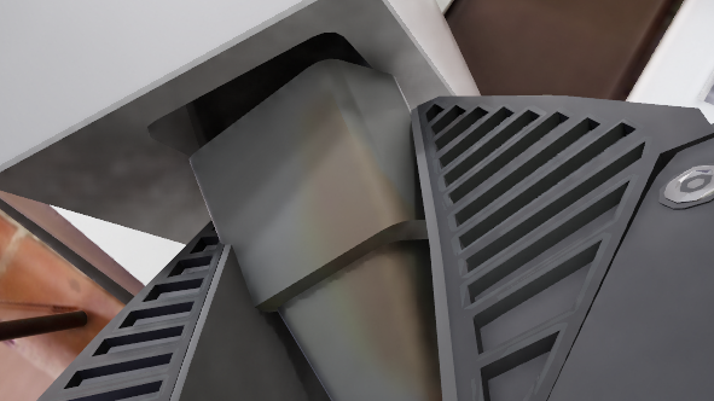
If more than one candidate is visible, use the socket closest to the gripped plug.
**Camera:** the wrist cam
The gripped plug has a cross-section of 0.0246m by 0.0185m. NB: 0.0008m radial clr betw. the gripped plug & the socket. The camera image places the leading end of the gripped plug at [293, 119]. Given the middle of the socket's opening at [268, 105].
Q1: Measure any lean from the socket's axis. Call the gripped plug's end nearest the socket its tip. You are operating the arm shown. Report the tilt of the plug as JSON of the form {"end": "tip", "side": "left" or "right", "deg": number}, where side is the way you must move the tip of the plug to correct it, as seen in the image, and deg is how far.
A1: {"end": "tip", "side": "right", "deg": 3}
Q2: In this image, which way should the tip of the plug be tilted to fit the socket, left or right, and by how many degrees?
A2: Right, 3 degrees
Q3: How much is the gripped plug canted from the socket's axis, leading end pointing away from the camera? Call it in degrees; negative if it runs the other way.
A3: -2
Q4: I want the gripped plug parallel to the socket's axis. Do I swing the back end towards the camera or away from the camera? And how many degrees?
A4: towards, 2°
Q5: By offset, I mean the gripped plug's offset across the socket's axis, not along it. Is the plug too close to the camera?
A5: No.
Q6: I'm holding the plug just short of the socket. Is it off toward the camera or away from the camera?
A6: It's off away from the camera.
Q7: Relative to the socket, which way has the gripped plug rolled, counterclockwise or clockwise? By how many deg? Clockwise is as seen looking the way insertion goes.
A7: counterclockwise, 16°
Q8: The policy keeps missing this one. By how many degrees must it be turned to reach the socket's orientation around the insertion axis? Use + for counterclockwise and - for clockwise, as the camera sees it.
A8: -16°
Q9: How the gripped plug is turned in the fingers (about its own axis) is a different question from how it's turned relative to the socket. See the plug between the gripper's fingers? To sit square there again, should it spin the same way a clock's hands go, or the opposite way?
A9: It should spin the same way as a clock's hands, by 15°.
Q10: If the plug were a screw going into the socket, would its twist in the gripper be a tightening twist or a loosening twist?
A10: It would be a loosening twist of 15 degrees.
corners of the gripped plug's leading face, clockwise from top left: [180, 163], [323, 55], [402, 76], [269, 169]
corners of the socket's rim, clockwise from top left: [136, 130], [333, 25], [387, 83], [217, 169]
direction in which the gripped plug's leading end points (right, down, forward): [-0.40, -0.87, 0.28]
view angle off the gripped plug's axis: 68°
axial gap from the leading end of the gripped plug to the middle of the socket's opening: 0.8 mm
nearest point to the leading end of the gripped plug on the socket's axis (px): [271, 111]
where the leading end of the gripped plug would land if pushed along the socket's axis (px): [291, 113]
